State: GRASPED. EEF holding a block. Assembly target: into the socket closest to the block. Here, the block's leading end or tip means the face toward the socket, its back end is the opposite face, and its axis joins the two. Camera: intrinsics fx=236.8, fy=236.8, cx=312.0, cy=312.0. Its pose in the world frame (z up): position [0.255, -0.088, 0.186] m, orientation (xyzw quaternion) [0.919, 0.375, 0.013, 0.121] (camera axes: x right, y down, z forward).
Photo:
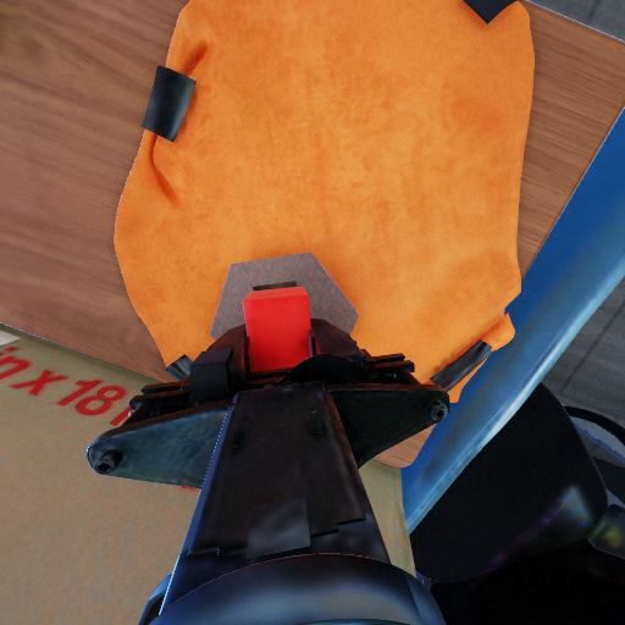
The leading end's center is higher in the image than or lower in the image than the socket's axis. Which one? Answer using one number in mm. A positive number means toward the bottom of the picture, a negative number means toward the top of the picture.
-0.5

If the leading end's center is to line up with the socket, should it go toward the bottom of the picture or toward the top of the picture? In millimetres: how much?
down, 0.5 mm

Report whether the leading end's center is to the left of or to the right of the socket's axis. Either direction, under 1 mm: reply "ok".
right

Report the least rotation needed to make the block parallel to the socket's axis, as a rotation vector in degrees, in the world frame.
[7, -8, 0]

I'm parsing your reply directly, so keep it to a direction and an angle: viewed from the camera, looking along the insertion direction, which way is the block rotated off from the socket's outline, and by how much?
clockwise 4°

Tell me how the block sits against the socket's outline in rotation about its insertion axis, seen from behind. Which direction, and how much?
Clockwise, 4 degrees

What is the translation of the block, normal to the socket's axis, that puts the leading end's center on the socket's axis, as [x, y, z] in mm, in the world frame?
[-3.8, -4.3, 0.0]

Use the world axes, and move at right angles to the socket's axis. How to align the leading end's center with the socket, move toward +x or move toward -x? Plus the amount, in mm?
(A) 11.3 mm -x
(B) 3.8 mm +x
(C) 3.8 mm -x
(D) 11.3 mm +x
C

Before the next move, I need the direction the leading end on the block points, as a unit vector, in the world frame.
[-0.14, -0.13, -0.98]

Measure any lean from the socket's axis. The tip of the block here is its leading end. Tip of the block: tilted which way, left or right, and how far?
11° to the left

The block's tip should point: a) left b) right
b

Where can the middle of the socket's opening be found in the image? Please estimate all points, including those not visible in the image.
[281, 325]

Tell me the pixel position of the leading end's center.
[282, 337]

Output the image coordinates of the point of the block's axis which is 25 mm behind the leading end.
[282, 355]

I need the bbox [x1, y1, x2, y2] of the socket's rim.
[252, 280, 308, 366]

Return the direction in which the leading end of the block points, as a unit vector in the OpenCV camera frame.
[-0.12, -0.23, 0.96]

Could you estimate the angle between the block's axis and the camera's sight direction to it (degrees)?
20°

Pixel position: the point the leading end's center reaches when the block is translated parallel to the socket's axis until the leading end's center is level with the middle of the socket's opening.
[289, 325]

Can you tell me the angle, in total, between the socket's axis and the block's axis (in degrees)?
11°
